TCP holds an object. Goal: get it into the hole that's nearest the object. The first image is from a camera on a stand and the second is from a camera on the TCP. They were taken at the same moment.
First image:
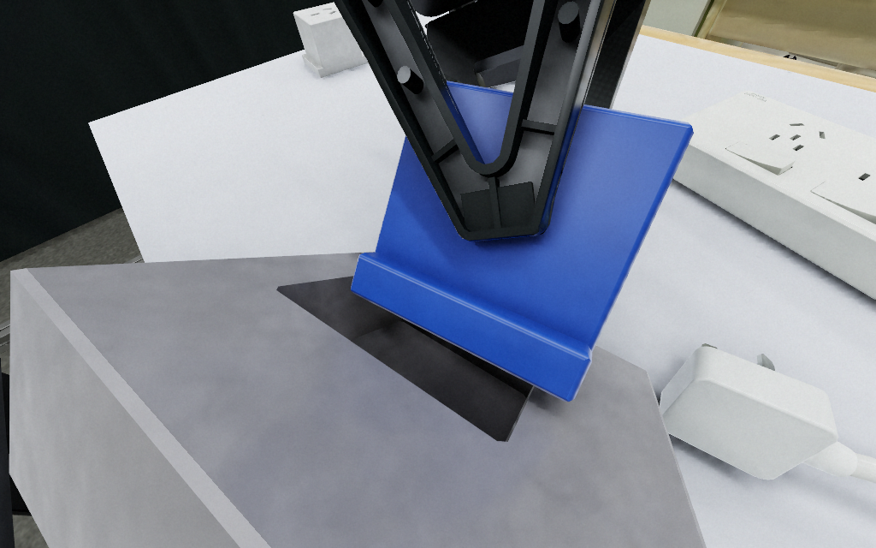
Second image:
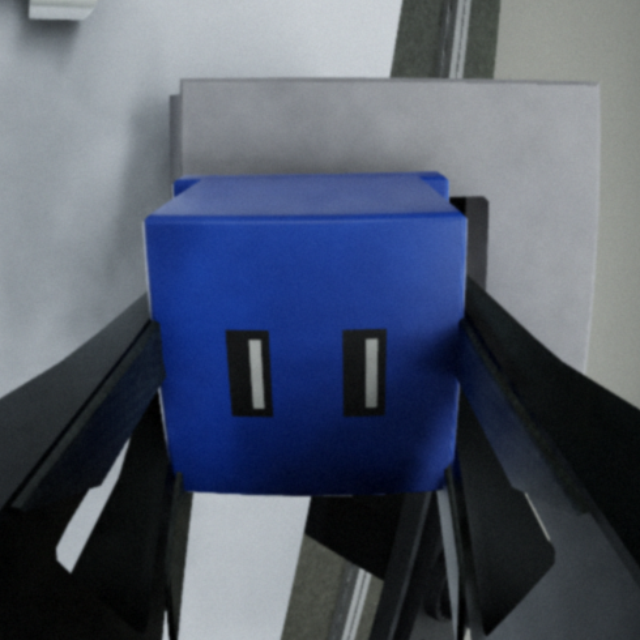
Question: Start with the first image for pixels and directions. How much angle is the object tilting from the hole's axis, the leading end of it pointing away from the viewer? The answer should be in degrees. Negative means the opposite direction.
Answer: -1
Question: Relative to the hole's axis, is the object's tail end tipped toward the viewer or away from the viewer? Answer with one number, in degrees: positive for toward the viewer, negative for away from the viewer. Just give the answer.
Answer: -1
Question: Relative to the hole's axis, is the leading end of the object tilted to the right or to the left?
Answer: right
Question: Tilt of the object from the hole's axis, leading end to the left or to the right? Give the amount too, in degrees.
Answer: right, 3°
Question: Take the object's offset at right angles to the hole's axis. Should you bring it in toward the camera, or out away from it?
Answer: In toward the camera
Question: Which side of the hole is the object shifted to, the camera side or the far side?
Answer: The far side, 8.2 mm.
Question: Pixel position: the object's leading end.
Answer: (487, 312)
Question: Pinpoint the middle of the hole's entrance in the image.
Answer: (444, 317)
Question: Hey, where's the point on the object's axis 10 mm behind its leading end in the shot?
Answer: (500, 275)
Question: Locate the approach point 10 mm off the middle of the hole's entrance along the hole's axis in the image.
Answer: (460, 278)
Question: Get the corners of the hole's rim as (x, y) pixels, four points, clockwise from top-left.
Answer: (272, 287), (420, 266), (558, 337), (505, 446)
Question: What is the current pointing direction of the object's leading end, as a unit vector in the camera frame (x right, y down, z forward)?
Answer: [-0.29, 0.93, 0.24]
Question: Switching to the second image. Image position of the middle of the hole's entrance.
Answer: (360, 306)
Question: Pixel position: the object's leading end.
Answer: (312, 280)
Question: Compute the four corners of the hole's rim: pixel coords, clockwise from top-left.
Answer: (229, 197), (489, 196), (478, 398), (236, 403)
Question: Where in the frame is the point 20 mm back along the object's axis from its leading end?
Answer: (310, 314)
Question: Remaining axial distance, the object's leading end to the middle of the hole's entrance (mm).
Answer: 2.5 mm
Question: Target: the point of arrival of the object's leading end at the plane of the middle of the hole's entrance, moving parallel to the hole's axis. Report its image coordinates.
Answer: (312, 277)
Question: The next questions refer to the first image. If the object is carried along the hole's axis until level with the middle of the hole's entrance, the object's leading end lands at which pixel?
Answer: (483, 321)
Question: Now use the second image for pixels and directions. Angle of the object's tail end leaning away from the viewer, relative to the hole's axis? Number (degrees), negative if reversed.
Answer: 3
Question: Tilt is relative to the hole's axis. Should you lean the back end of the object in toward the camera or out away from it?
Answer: toward
